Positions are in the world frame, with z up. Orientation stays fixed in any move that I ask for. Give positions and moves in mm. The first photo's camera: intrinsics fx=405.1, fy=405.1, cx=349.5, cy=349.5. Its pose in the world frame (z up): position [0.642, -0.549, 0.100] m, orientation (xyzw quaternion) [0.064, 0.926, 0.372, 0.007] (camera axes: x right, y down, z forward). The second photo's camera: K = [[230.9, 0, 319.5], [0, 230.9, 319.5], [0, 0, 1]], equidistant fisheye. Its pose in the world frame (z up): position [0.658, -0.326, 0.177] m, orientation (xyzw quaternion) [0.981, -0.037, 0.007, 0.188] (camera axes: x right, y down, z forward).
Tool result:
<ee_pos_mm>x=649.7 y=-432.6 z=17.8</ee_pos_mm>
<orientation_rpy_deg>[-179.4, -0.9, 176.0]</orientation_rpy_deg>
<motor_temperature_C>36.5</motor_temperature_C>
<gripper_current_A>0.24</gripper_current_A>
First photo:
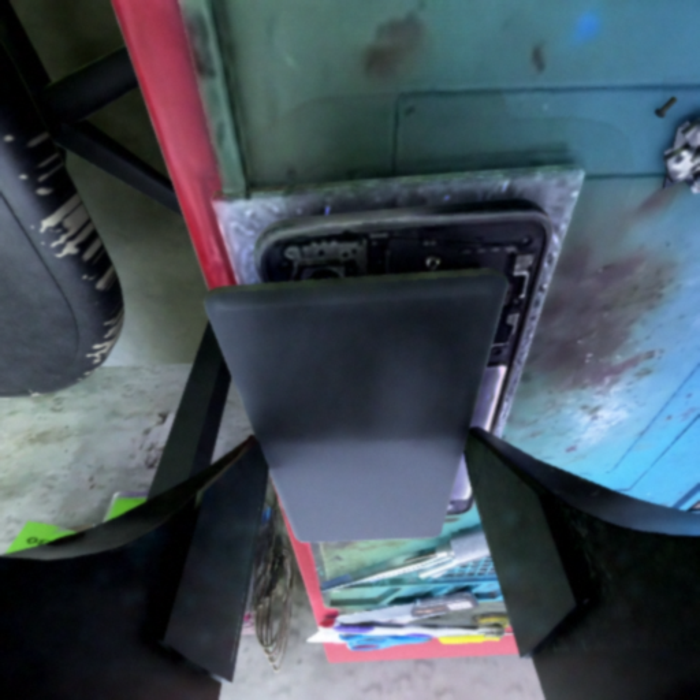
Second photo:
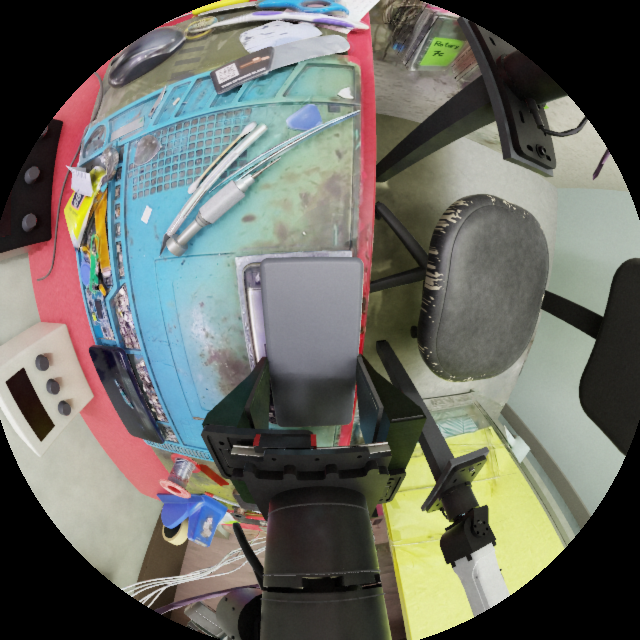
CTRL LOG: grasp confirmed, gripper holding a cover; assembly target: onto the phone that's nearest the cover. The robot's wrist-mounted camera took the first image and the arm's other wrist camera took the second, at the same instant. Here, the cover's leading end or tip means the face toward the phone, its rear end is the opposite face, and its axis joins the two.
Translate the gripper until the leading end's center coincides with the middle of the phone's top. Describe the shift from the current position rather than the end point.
x=-14.4 y=11.1 z=-5.8

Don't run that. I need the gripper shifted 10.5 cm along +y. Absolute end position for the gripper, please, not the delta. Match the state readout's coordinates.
x=649.7 y=-327.6 z=17.8

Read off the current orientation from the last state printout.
[-179.4, -0.9, 176.0]
